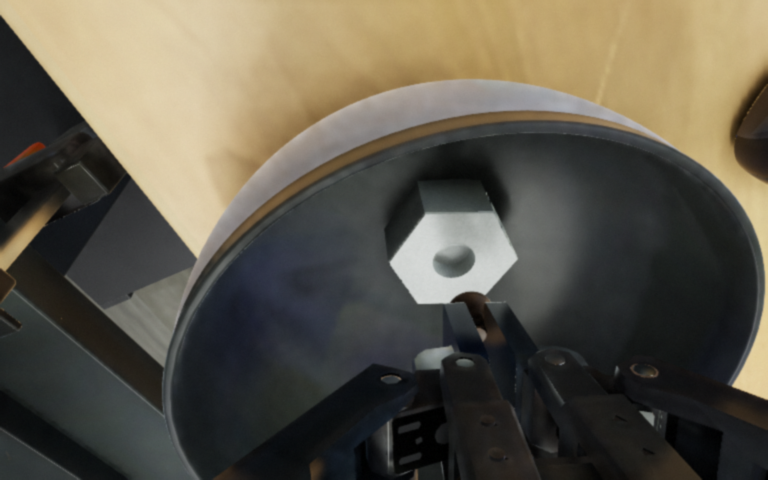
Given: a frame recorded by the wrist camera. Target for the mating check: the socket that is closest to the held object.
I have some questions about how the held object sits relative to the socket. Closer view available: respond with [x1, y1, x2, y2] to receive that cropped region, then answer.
[400, 220, 520, 340]
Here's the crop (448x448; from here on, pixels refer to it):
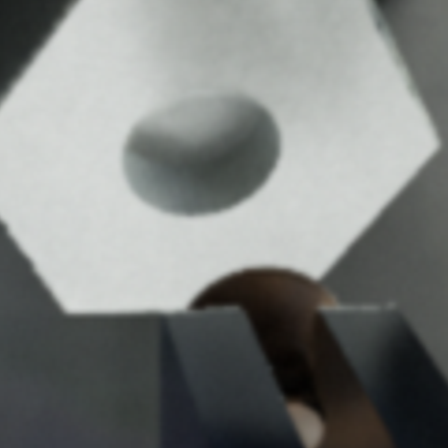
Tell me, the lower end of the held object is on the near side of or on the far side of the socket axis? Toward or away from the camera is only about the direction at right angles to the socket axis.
far side
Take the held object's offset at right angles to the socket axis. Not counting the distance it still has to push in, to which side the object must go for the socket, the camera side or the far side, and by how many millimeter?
To the camera side, 3.6 mm.
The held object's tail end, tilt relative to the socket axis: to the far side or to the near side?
near side
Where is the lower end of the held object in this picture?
[258, 332]
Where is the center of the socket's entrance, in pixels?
[201, 153]
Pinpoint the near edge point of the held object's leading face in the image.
[239, 267]
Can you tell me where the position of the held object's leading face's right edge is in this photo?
[340, 310]
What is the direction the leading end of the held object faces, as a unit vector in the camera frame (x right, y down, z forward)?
[-0.02, -0.50, 0.87]
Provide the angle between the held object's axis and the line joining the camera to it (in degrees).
39
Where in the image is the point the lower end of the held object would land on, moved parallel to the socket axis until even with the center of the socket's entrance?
[213, 179]
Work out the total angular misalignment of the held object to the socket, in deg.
6
